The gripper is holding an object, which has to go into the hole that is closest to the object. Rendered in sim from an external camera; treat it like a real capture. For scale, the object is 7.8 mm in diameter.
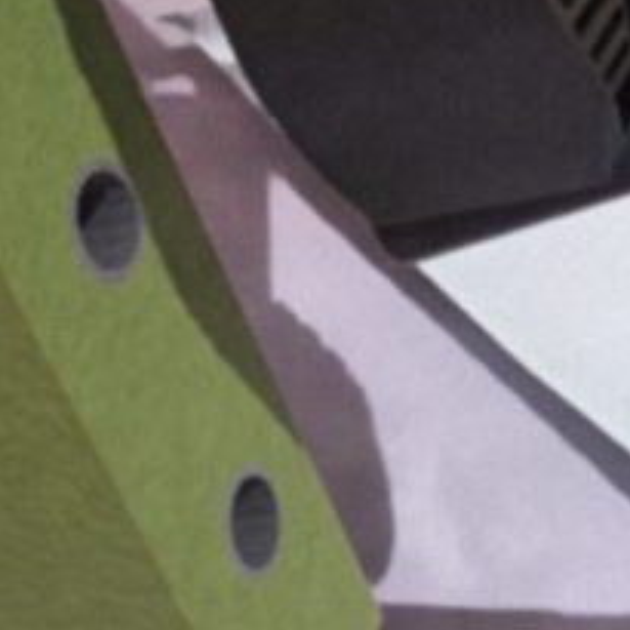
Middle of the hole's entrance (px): (108, 221)
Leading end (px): (391, 224)
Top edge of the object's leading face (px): (379, 181)
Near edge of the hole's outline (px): (77, 225)
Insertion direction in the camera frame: [-0.92, 0.14, 0.36]
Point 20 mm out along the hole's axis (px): (305, 190)
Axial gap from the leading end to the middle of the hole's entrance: 24.0 mm
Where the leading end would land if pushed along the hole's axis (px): (161, 257)
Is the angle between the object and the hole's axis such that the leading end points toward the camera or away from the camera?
Away
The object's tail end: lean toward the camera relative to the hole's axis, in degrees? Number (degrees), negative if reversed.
8
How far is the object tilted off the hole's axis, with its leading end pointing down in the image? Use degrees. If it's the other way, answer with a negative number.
9
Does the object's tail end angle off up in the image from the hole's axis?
Yes
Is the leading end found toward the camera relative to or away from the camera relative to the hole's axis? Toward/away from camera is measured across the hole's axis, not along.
Away
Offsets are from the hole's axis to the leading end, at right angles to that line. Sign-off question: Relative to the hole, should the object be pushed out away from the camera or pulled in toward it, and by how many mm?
In toward the camera, 7.5 mm
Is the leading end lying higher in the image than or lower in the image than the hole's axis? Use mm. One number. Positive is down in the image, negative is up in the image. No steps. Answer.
4.0
